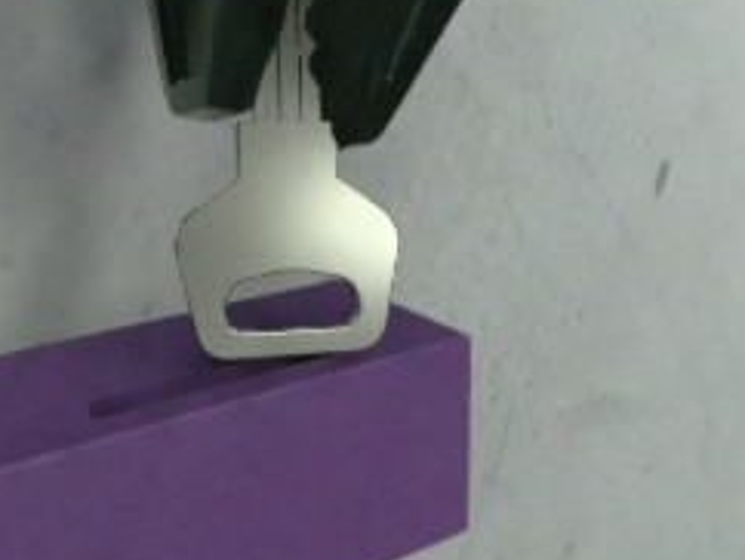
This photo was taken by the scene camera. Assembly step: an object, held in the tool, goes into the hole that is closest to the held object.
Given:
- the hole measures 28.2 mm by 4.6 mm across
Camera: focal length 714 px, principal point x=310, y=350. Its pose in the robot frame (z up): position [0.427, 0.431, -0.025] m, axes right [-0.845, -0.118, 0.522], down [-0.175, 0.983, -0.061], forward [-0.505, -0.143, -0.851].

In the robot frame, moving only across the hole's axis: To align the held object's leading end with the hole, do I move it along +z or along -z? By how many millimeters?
-z, 3.3 mm
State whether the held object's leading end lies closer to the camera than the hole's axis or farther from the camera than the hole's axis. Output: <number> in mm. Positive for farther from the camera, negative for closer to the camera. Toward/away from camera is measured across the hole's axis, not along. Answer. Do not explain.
1.0
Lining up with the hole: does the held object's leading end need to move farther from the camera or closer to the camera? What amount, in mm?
Closer, 1.0 mm
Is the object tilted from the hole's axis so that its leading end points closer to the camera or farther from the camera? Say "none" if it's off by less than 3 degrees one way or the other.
Closer
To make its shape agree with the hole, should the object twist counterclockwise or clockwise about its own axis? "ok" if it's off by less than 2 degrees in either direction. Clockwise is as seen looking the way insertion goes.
Counterclockwise
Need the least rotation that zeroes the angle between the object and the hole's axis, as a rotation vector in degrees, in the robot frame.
[-10, -1, 9]
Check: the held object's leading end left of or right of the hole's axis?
Right
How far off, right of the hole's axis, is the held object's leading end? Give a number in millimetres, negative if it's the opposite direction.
9.1
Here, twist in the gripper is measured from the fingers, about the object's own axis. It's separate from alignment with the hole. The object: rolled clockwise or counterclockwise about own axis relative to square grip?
Clockwise
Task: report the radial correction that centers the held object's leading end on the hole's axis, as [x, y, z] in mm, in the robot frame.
[8.1, 2.6, -3.3]
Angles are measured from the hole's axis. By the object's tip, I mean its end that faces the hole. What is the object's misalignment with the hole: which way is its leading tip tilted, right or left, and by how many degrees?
Left, 4 degrees
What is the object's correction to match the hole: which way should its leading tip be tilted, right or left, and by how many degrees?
Right, 4 degrees
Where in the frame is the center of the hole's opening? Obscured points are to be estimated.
x=215, y=377
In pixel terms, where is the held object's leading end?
x=293, y=354
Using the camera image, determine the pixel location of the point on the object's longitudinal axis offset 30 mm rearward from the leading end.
x=284, y=78
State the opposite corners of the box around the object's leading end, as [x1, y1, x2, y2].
[202, 347, 381, 362]
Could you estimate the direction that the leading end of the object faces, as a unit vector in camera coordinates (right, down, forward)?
[0.03, 0.99, 0.15]
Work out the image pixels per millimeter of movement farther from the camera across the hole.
3.6
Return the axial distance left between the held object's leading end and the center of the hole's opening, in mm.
1.3 mm
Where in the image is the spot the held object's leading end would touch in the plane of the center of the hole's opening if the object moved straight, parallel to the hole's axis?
x=294, y=365
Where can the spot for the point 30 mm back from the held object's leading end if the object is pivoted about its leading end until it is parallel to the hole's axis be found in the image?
x=269, y=72
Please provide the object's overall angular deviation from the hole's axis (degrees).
13 degrees
